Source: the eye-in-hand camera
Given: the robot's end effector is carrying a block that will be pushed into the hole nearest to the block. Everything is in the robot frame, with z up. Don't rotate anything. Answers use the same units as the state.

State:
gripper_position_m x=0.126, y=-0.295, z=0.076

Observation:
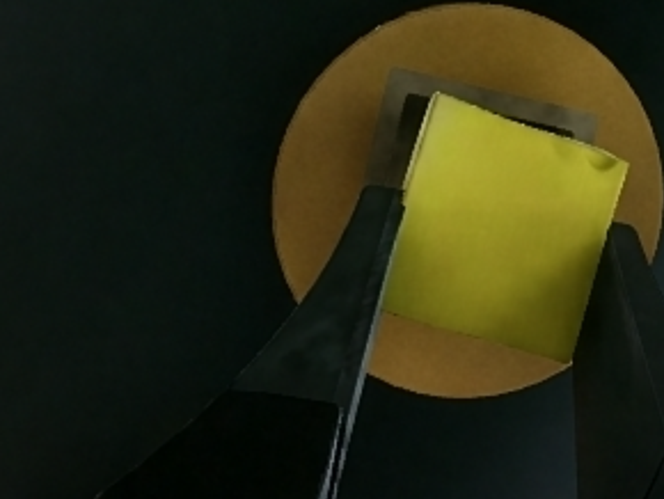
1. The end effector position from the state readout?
x=0.126, y=-0.295, z=0.076
